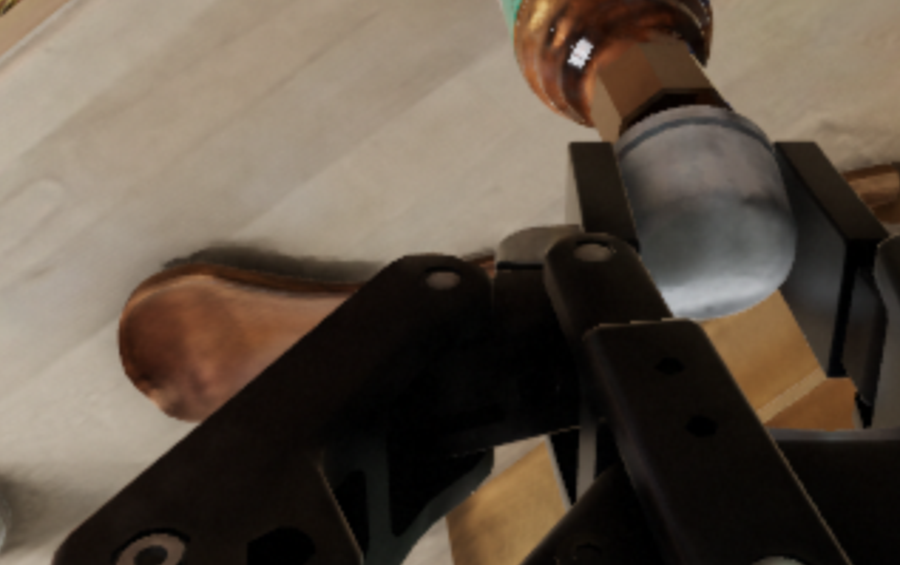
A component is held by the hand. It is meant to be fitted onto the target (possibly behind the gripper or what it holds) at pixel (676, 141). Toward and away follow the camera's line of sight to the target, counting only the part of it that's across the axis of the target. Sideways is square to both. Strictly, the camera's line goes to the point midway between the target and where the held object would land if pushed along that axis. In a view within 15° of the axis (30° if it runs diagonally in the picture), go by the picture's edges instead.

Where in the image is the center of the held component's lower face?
[687, 177]

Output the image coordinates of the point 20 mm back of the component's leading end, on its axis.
[708, 259]

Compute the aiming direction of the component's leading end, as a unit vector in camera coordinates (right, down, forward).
[-0.01, -0.59, 0.81]

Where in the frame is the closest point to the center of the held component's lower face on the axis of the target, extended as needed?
[705, 190]

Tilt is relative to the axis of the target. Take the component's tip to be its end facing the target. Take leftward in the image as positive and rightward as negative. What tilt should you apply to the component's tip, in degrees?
10°

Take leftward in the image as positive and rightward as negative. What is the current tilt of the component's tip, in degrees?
-10°

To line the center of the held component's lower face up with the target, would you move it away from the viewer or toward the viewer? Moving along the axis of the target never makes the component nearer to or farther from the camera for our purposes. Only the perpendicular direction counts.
Away

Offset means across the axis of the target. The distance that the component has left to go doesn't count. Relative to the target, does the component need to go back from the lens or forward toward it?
Back from the lens, 5 mm.

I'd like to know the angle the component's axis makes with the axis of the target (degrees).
10°
